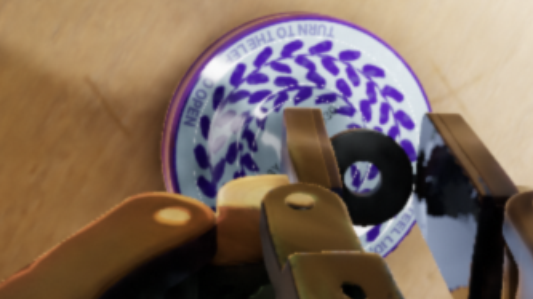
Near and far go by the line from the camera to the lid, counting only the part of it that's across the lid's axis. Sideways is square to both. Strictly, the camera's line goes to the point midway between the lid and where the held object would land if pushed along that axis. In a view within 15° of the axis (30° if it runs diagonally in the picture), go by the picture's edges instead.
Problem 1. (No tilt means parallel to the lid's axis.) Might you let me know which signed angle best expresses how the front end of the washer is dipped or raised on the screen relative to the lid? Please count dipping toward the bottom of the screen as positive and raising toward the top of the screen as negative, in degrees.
-11°
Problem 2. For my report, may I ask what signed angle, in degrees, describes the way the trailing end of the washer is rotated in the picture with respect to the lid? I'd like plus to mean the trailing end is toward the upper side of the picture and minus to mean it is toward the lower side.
-11°
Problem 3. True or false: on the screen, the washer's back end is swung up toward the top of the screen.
False
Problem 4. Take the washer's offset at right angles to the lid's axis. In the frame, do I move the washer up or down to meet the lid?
down
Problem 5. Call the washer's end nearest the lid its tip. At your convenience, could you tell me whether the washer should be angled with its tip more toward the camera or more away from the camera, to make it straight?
Toward
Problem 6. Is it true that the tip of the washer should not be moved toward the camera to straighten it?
No
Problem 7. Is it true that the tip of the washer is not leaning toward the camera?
Yes
